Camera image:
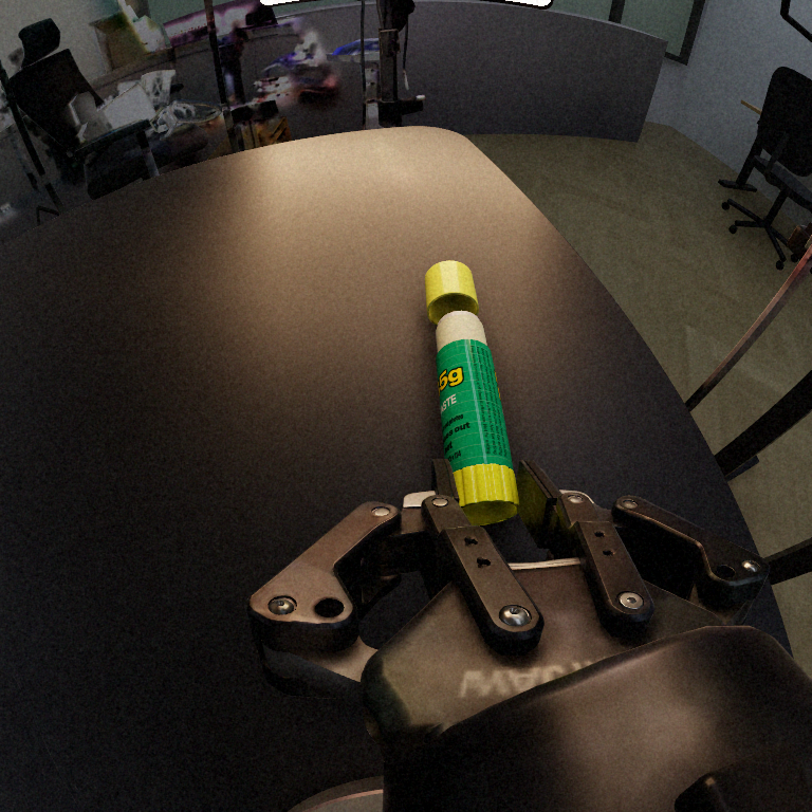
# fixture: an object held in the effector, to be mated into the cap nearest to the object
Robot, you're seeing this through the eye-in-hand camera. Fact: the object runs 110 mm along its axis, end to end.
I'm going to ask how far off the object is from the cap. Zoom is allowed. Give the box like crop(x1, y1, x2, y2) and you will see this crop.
crop(310, 220, 580, 490)
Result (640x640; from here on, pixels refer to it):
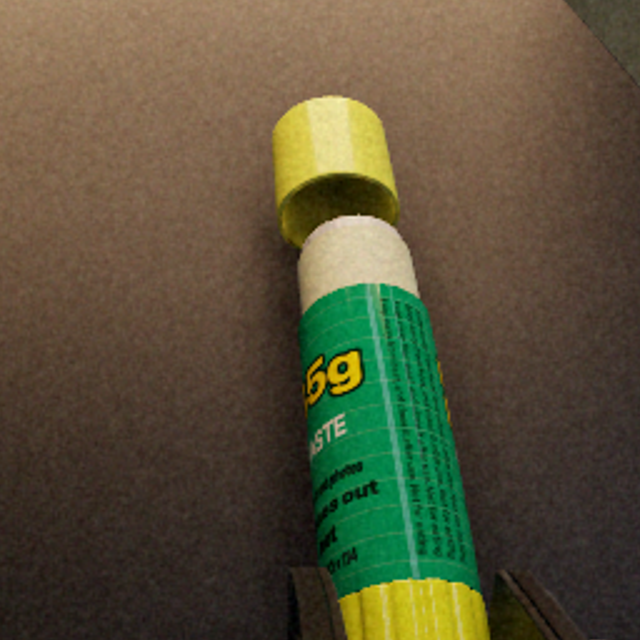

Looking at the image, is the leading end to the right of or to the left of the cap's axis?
Right

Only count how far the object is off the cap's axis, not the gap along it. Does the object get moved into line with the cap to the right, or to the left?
left

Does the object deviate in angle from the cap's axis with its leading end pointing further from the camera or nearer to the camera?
Further

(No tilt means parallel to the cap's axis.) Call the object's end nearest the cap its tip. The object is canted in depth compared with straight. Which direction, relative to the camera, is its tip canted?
Away from the camera

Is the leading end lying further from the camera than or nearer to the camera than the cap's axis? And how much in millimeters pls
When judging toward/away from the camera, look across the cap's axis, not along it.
Further, 2.2 mm
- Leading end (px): (352, 252)
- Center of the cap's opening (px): (338, 217)
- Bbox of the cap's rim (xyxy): [282, 177, 395, 255]
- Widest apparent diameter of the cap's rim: 114 px
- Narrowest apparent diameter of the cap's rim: 78 px
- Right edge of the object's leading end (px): (403, 245)
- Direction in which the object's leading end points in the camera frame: [-0.03, -0.82, 0.58]
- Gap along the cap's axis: 9.8 mm
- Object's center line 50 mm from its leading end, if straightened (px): (374, 430)
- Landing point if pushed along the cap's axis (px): (348, 223)
